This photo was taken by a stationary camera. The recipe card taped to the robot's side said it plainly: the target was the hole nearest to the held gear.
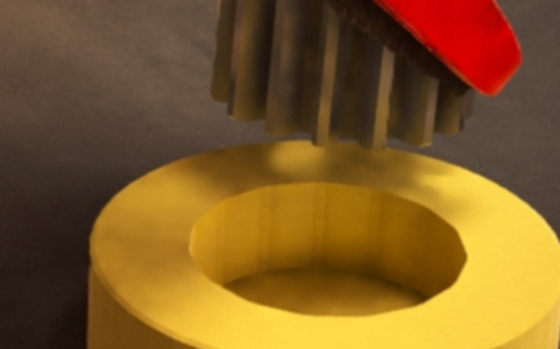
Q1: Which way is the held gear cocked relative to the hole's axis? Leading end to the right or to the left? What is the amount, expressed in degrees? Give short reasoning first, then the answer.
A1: Leading end at (340, 102)
10 mm back along its center line: (346, 43)
If it were straight, that would be at (344, 45)
The difference has a component of 2.5 px to the right
At about 6.27 px/mm, that's 2.5 / 6.27 = 0.4 mm
Its top leans asin(0.4 / 10) = 2° that way, so its leading end points to the left
Final answer: 2° left

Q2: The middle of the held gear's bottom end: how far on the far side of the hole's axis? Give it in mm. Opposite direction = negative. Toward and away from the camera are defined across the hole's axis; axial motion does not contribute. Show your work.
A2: Leading end at (340, 102), hole at (327, 247)
Gap along the axis ≈ 10.9 mm
Pushed straight in, it lands at (337, 162)
Its miss has a component of 85.8 px further from the camera
Scale that way ≈ 2.97 px/mm
Offset = 85.8 / 2.97 = 28.9 mm
Final answer: 28.9

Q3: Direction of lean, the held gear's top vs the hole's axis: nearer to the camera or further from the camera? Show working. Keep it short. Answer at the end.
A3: Leading end at (340, 102)
10 mm back along its center line: (346, 43)
If it were straight, that would be at (344, 45)
The difference has a component of 2.6 px further from the camera
At about 2.7 px/mm, that's 2.6 / 2.7 = 1.0 mm
Its top leans asin(1.0 / 10) = 6° that way, so its leading end points nearer to the camera
Final answer: Further

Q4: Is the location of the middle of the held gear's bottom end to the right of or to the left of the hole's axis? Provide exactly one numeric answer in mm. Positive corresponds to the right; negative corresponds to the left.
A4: 0.7
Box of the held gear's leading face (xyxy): [209, 55, 470, 151]
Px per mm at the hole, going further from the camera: 3.1
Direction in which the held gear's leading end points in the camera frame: [-0.08, 0.93, 0.36]
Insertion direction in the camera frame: [-0.04, 0.89, 0.45]
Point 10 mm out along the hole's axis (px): (331, 190)
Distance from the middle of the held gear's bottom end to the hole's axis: 28.9 mm
